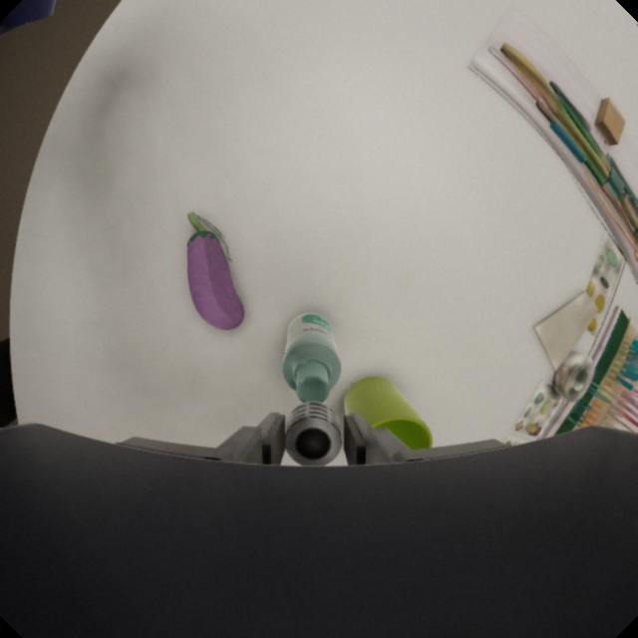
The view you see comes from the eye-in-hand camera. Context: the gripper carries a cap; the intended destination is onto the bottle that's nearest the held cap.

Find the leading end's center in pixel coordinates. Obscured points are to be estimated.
(313, 426)
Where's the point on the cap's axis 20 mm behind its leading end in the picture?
(313, 441)
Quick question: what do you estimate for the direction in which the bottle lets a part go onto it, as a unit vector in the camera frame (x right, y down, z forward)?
[-0.04, -0.26, 0.97]
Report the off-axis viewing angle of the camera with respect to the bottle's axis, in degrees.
29 degrees
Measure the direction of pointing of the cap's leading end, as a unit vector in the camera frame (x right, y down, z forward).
[-0.02, 0.00, 1.00]
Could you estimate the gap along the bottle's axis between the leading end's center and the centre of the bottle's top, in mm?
29.7 mm
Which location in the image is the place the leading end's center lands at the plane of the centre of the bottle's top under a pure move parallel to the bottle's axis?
(312, 397)
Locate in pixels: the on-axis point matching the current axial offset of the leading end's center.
(314, 418)
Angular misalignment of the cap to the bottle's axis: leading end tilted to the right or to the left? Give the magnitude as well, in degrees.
Right, 1 degree
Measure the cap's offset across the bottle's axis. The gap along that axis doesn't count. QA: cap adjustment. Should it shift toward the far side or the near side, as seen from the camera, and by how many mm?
Near side, 4.8 mm
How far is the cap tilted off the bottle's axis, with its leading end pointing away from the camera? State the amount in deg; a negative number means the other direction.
15
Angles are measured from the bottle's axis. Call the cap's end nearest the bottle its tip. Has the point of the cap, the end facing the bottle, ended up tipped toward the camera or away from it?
Away from it
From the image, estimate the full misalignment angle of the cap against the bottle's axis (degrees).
15 degrees
